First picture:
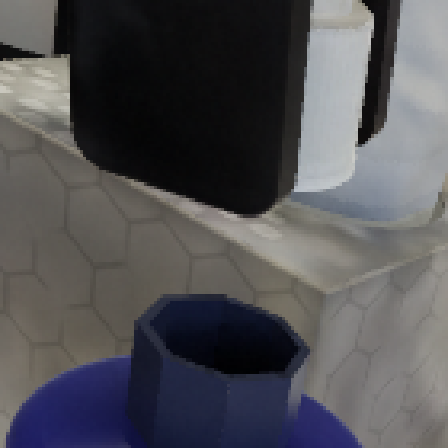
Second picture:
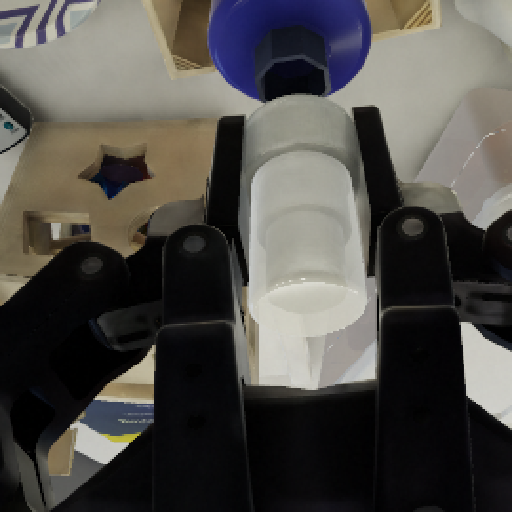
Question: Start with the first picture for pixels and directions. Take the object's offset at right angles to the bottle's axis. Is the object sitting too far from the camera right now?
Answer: Yes
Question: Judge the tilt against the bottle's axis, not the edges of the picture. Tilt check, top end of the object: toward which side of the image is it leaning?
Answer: Left
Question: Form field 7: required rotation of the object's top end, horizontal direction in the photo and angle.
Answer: Right, 4°
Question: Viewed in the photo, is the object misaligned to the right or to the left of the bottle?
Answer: Left
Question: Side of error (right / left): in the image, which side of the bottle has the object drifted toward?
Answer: Left
